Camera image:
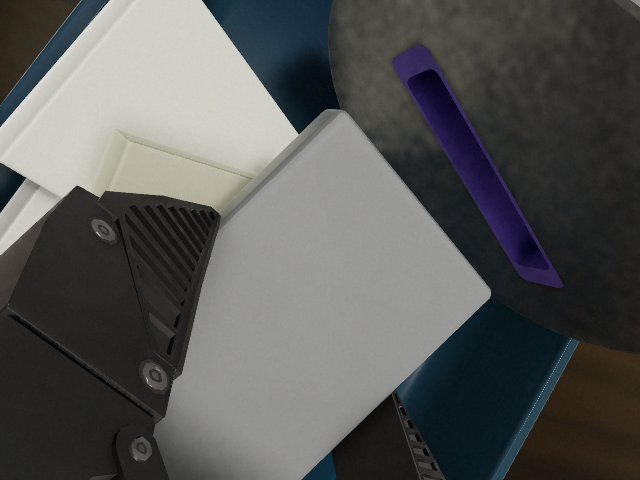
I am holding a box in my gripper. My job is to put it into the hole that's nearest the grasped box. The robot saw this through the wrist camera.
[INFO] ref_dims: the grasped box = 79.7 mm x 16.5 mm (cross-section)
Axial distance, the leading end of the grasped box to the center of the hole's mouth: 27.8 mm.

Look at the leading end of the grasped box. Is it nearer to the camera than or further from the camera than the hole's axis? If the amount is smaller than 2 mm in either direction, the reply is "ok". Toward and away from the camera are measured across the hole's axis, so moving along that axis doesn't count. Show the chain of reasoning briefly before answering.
Leading end at [417, 204], hole at [479, 177]
Gap along the axis ≈ 27.8 mm
Pushed straight in, it lands at [478, 151]
Its miss has a component of 17.0 px nearer to the camera
Scale that way ≈ 1.67 px/mm
Offset = 17.0 / 1.67 = 10.2 mm
Answer: Nearer
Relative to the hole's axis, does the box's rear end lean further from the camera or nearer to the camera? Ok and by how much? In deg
12 degrees further
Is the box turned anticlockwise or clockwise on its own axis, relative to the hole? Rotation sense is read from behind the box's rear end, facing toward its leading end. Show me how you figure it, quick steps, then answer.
Across its leading end, its midline runs from [336, 106] to [482, 285]
Matched to the hole, that would run from [333, 106] to [488, 288]
So it's rolled about 5° clockwise
Answer: Clockwise
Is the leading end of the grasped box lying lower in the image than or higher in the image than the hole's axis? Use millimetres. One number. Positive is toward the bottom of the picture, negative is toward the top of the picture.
-6.7
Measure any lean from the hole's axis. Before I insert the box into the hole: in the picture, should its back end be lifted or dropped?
Lifted
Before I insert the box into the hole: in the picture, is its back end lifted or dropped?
Dropped
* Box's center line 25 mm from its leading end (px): [358, 261]
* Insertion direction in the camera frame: [0.75, -0.63, 0.20]
